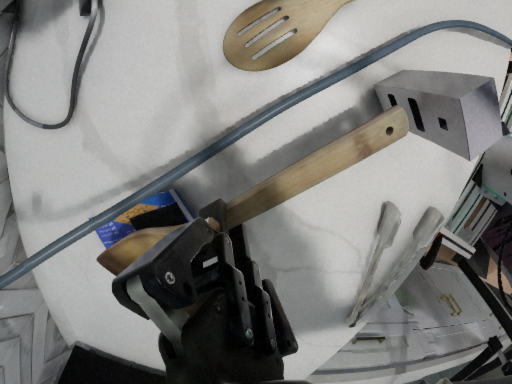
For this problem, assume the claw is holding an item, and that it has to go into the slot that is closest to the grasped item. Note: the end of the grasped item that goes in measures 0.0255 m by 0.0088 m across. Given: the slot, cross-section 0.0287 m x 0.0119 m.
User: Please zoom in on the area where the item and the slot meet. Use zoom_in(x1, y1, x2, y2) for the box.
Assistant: zoom_in(290, 30, 460, 200)
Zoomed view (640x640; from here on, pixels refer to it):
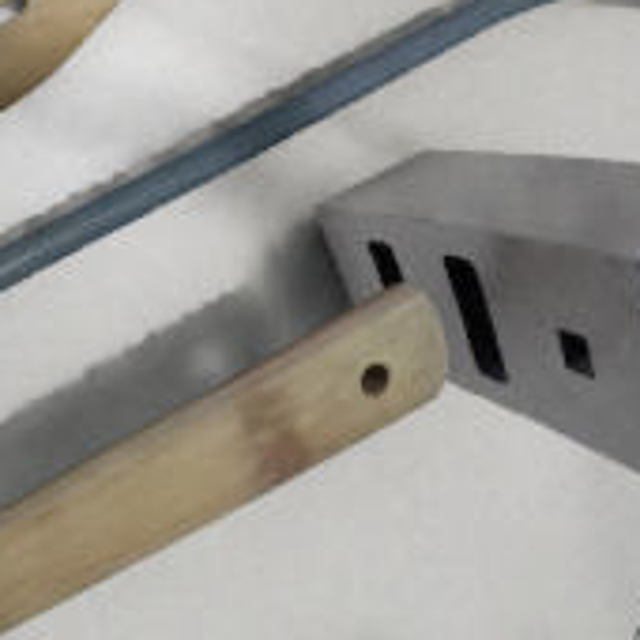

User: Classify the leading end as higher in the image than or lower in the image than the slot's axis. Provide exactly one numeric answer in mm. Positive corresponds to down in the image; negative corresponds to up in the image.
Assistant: -2

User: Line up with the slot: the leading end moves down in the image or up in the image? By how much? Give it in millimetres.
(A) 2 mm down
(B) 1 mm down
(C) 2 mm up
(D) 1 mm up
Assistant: A

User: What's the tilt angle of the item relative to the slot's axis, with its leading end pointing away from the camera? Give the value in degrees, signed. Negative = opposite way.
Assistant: +1

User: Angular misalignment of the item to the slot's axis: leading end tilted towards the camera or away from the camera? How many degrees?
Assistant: away, 1 degree

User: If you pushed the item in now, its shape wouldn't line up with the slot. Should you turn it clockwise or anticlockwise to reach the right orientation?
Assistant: Turn it anticlockwise.

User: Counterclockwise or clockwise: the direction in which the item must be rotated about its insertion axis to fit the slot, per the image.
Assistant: counterclockwise

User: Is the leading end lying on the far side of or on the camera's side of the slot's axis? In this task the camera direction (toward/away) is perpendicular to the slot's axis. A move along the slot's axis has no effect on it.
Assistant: camera's side

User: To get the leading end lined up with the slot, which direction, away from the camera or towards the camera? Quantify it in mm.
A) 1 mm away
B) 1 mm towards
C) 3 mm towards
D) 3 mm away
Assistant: D
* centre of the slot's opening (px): (476, 319)
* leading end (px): (435, 329)
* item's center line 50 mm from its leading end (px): (235, 440)
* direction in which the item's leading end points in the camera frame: [0.86, -0.47, -0.21]
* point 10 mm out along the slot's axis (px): (441, 339)
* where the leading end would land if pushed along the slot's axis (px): (475, 306)
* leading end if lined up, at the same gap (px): (436, 342)
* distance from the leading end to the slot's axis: 4 mm
